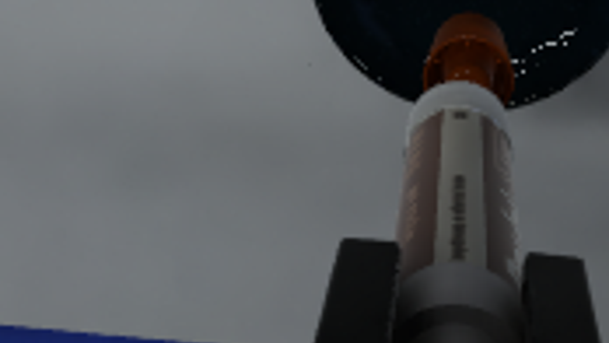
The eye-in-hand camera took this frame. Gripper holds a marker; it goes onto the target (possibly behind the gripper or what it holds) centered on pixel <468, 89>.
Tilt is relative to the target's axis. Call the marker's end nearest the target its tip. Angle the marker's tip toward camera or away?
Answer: toward
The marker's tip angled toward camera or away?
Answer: away
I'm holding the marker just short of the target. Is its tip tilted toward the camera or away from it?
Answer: Away from the camera.
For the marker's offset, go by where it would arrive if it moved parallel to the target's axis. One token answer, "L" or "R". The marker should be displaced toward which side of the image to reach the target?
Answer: R
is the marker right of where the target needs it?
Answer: no
